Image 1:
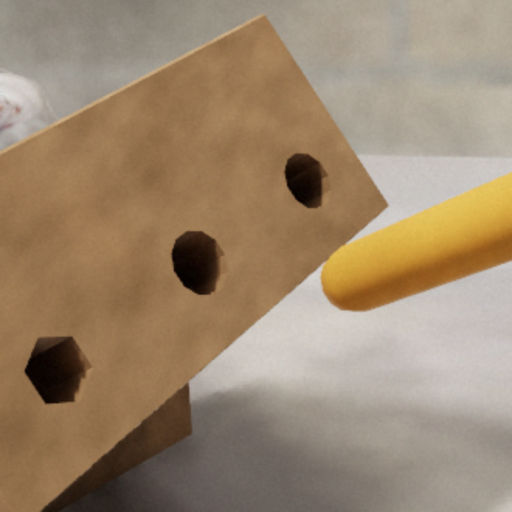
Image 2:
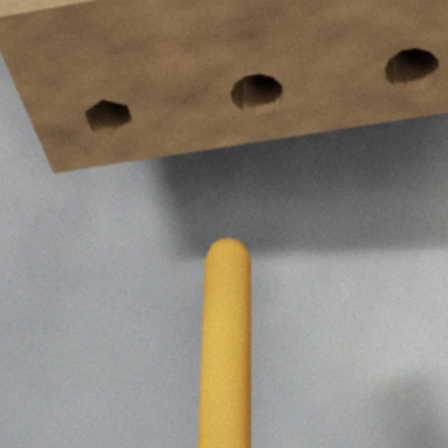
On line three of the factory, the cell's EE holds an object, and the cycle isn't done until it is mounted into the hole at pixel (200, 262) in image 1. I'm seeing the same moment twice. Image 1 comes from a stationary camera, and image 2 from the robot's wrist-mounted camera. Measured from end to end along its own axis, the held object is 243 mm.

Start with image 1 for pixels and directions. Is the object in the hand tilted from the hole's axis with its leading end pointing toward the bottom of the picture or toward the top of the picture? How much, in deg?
1° up
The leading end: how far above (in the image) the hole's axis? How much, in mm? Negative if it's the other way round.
-8
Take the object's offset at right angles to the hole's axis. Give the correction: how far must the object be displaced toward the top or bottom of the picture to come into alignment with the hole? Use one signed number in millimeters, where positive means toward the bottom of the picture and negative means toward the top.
-8 mm
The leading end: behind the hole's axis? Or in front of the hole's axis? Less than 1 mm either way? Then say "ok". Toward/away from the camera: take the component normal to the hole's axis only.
in front
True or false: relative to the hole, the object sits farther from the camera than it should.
False
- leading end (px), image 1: (340,284)
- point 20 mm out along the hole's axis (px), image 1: (309,203)
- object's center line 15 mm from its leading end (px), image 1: (456,238)
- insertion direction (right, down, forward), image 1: [-0.60, 0.37, 0.71]
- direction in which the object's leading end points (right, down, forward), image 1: [-0.60, 0.34, 0.72]
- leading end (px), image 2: (228,250)
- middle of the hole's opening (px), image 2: (257,94)
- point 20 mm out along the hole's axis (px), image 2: (258,190)
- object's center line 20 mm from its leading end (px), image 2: (226,364)
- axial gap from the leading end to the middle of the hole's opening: 23 mm
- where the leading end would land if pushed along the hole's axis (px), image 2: (229,136)
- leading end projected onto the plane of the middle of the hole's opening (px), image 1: (204,343)
